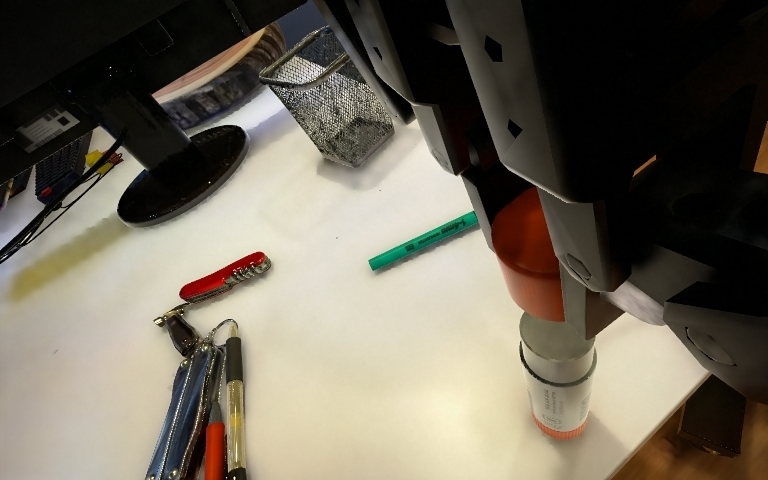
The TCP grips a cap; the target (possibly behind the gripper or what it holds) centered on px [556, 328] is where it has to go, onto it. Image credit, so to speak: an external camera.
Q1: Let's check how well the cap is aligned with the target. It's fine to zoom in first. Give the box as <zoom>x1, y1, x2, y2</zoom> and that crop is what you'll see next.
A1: <zoom>430, 210, 660, 440</zoom>
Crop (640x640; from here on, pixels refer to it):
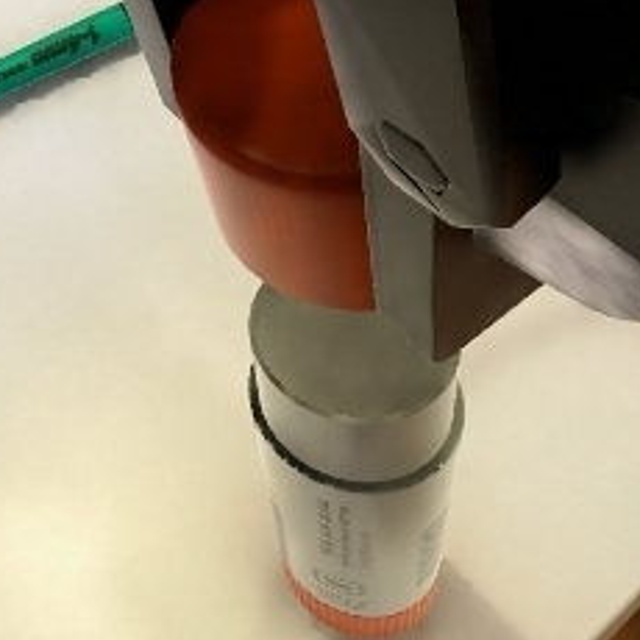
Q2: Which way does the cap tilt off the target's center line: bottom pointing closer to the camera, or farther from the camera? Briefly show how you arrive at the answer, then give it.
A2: Bottom at (349, 184)
10 mm back along its center line: (343, 135)
If it were straight, that would be at (348, 126)
The difference has a component of 8.5 px closer to the camera
At about 8.48 px/mm, that's 8.5 / 8.48 = 1.0 mm
Its top leans asin(1.0 / 10) = 6° that way, so its bottom points farther from the camera
Answer: Farther
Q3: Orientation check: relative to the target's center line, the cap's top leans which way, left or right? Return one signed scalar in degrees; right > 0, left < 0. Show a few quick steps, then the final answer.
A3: Bottom at (349, 184)
10 mm back along its center line: (343, 135)
If it were straight, that would be at (348, 126)
The difference has a component of 5.7 px left
At about 11.55 px/mm, that's 5.7 / 11.55 = 0.5 mm
Its top leans asin(0.5 / 10) = 3° that way, so its bottom points right
Answer: -3
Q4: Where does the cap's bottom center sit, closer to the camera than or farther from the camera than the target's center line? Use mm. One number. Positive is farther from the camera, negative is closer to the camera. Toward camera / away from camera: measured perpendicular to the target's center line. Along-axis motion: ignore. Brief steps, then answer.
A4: Bottom at (349, 184), target at (350, 329)
Gap along the axis ≈ 31.9 mm
Pushed straight on, it lands at (352, 326)
Its miss has a component of 3.3 px farther from the camera
Scale that way ≈ 7.4 px/mm
Offset = 3.3 / 7.4 = 0.4 mm
Answer: 0.4
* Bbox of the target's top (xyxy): [248, 245, 461, 424]
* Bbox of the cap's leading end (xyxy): [210, 72, 507, 311]
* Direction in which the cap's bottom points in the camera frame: [0.41, 0.54, 0.74]
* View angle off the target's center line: 26 degrees
